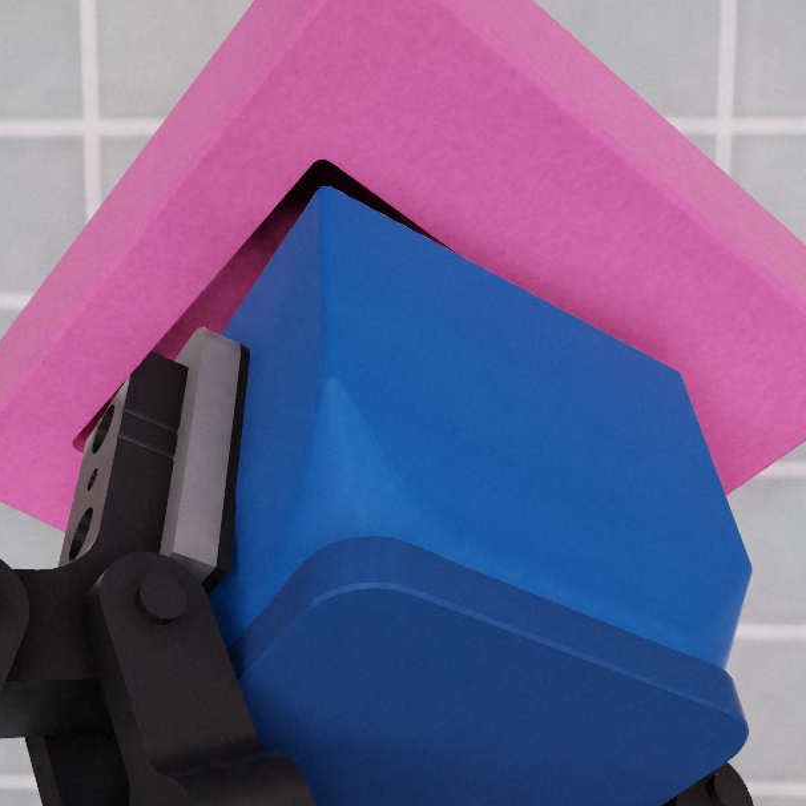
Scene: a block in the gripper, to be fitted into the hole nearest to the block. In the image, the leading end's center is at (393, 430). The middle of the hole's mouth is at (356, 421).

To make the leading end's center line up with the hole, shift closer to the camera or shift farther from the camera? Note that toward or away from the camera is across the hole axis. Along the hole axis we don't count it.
Farther
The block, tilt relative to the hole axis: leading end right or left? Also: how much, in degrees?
1 degree left
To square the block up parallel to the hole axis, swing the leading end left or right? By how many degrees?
1 degree right
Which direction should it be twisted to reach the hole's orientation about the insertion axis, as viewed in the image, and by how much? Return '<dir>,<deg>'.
clockwise,7
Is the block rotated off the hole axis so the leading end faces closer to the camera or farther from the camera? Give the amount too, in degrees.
0 degrees
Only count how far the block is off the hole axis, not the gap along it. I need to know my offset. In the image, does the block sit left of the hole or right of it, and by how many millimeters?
Right of it, 5.6 mm
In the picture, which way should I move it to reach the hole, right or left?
left
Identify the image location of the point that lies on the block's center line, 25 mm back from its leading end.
(404, 554)
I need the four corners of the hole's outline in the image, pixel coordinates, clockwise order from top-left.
(320, 154), (652, 395), (381, 606), (68, 445)
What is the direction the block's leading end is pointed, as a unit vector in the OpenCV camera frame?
[-0.04, -0.71, 0.70]
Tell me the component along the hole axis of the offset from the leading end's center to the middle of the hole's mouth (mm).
6.6
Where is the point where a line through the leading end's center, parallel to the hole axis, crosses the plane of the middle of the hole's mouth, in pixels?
(391, 402)
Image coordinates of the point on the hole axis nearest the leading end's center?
(357, 449)
